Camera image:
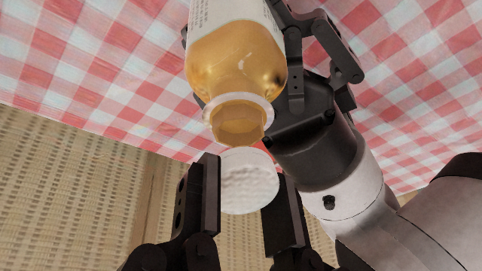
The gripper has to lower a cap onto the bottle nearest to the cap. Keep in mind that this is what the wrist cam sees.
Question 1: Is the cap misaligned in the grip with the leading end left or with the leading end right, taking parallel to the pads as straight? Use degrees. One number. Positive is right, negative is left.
0.0

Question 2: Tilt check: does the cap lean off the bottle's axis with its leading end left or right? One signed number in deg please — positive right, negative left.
-8.7

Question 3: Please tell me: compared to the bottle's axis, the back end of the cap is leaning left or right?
Right

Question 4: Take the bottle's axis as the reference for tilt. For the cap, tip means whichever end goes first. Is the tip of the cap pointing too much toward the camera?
No

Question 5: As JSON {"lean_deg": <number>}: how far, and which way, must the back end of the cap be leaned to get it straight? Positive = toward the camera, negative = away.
{"lean_deg": -16.1}

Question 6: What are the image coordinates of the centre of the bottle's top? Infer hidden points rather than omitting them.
(238, 133)

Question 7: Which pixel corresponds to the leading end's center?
(239, 172)

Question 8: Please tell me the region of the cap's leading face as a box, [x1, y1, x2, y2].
[205, 146, 273, 195]

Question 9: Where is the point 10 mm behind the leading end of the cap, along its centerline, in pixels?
(243, 187)

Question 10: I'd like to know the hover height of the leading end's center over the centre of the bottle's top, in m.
0.0245 m

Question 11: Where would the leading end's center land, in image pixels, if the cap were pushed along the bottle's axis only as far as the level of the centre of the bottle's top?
(238, 134)
